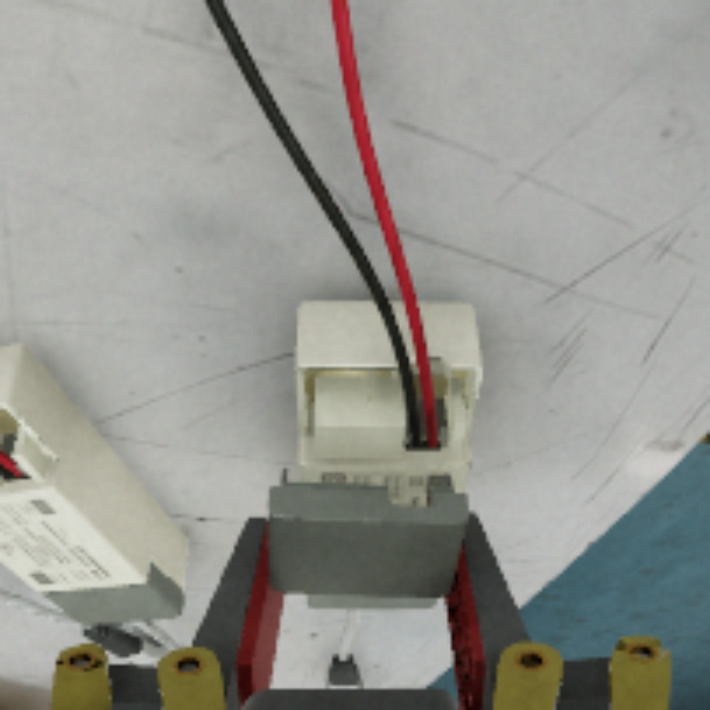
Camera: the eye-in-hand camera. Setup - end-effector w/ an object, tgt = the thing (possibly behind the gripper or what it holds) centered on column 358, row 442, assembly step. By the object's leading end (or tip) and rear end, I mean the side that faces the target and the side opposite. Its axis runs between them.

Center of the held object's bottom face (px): (363, 503)
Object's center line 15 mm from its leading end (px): (364, 556)
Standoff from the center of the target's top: 12 mm
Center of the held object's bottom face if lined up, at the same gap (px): (359, 489)
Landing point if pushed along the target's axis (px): (362, 457)
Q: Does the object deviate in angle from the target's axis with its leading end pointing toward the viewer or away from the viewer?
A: Away
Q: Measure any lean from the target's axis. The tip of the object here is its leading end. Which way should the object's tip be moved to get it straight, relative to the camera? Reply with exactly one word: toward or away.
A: toward
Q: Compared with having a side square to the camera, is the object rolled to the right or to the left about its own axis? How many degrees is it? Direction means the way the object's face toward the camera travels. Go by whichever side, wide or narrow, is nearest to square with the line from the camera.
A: Right, 5°
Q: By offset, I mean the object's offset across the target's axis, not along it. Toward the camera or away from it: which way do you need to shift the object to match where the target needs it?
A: Toward
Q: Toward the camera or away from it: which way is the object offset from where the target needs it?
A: Away
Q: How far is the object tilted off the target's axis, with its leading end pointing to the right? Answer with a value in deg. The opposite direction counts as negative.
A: 0
